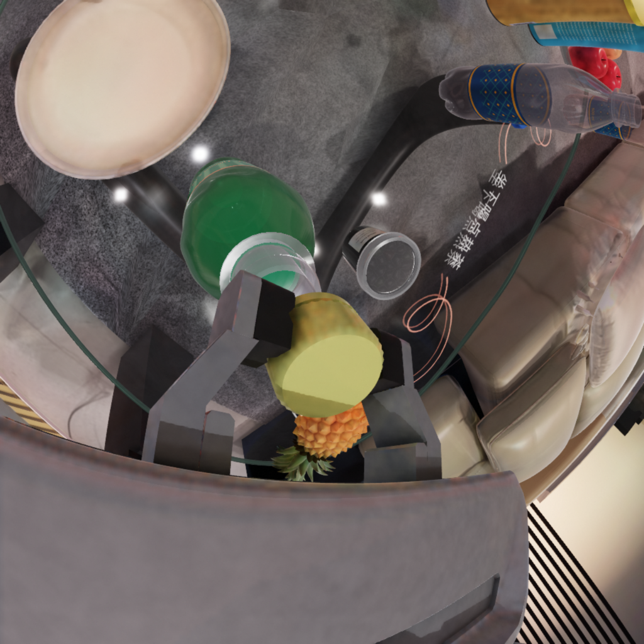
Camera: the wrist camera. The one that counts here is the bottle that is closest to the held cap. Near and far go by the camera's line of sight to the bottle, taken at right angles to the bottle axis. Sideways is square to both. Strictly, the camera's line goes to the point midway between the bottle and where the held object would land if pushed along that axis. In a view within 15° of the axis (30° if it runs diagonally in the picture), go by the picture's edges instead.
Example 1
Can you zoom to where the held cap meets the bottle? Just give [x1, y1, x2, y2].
[200, 220, 390, 410]
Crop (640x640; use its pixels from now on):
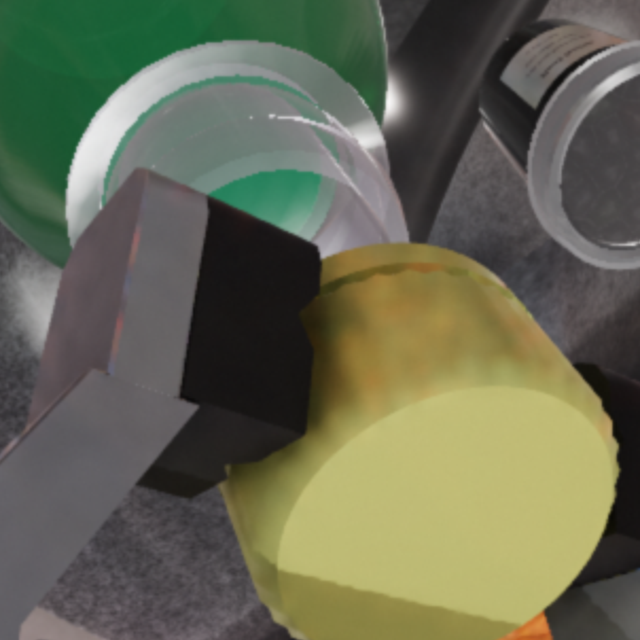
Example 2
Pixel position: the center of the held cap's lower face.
(374, 402)
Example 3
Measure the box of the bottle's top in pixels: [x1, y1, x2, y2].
[126, 148, 412, 408]
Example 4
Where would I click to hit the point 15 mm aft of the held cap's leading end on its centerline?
(433, 504)
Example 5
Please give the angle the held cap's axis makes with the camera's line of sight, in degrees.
37.9°
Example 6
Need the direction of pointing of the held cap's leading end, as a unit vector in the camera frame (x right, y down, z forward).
[-0.33, -0.49, 0.81]
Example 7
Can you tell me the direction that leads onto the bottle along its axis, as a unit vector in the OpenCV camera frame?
[-0.35, -0.52, 0.78]
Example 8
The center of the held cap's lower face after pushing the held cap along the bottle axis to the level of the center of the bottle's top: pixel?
(357, 372)
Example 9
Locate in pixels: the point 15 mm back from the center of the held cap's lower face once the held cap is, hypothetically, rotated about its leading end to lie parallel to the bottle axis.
(436, 509)
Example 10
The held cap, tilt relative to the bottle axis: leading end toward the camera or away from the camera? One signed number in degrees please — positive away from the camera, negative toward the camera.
2.5
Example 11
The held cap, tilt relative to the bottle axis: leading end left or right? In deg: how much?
right, 0.2°
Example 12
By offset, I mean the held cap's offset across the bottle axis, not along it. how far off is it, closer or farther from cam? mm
farther, 12.6 mm
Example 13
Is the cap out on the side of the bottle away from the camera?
Yes
